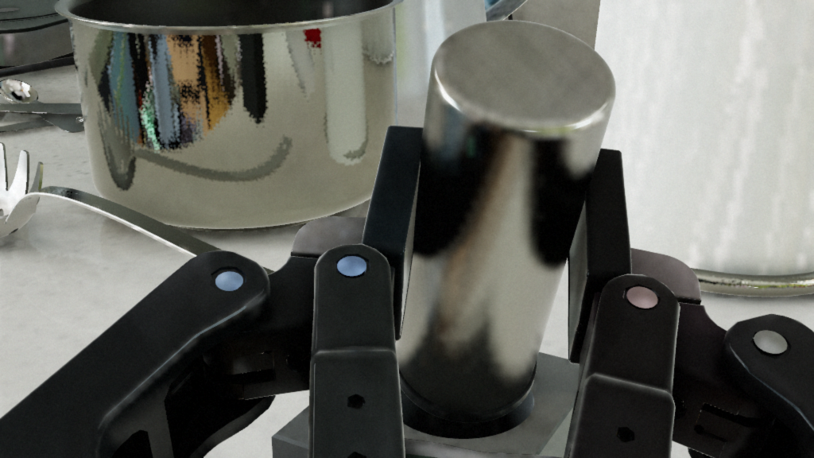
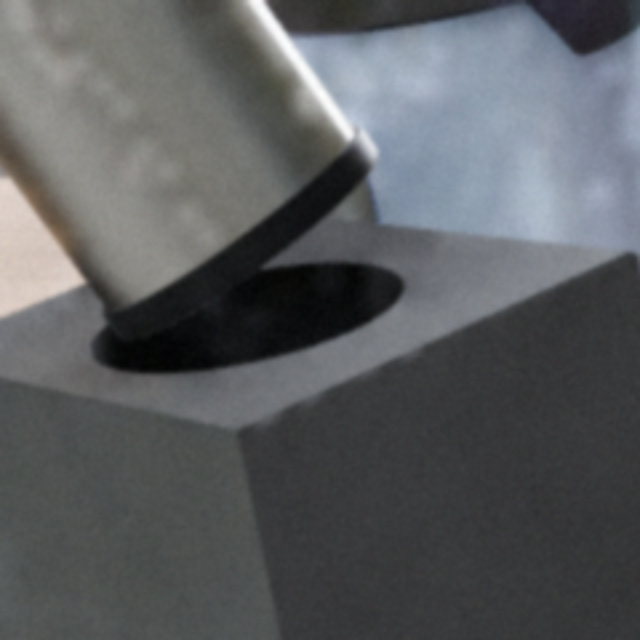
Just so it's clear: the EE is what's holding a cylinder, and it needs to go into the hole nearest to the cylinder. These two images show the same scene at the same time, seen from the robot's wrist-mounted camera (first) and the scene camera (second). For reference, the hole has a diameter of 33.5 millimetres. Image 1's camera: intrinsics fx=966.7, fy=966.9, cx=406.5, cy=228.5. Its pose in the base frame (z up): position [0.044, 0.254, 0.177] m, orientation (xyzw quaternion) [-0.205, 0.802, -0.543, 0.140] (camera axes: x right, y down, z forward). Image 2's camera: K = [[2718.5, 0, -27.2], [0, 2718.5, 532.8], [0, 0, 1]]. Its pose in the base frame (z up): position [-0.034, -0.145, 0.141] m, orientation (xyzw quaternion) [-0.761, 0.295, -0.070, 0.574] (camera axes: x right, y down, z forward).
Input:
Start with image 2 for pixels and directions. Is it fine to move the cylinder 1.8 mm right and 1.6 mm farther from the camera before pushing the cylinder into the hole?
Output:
Not yet. That move goes the wrong way. Tilt the cylinder's rear end 24° right and 6° closer to the camera, pivoting on its bottom. Shift the cylinder 1.8 mm left and 1.6 mm farther from the camera. Then guide it straight in.
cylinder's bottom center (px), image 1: (462, 362)
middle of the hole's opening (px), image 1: (459, 396)
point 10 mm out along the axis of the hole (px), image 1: (460, 357)
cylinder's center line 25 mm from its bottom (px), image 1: (478, 290)
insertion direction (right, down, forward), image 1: [0.00, 0.93, 0.37]
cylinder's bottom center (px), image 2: (249, 248)
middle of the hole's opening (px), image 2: (245, 315)
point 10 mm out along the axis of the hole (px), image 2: (226, 225)
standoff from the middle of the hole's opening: 7.5 mm
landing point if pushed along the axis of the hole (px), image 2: (263, 316)
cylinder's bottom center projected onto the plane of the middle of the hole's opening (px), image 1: (462, 391)
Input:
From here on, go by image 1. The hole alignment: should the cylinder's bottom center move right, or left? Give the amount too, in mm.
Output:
0.5 mm left
